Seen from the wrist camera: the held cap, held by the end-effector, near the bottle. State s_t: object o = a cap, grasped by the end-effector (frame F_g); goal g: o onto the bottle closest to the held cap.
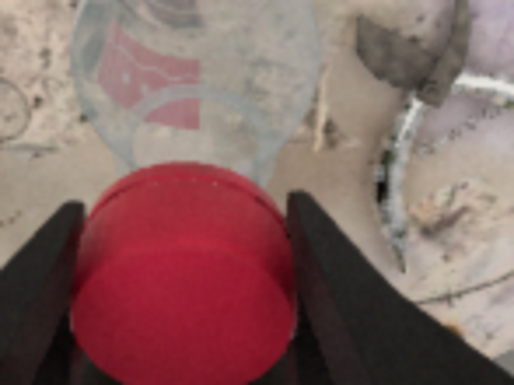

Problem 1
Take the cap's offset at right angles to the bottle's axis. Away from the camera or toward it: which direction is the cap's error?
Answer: Toward the camera.
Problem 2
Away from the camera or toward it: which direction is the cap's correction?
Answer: Away from the camera.
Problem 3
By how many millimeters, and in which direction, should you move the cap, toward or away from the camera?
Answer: 9.3 mm away from the camera
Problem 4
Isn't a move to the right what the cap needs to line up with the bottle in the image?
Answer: Yes
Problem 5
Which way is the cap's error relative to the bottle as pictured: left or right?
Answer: Left
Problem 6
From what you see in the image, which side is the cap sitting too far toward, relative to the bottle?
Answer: The left
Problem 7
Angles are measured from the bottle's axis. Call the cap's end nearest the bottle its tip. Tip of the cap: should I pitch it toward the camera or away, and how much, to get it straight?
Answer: Toward, 5°
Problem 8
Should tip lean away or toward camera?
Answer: toward
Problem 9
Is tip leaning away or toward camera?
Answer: away
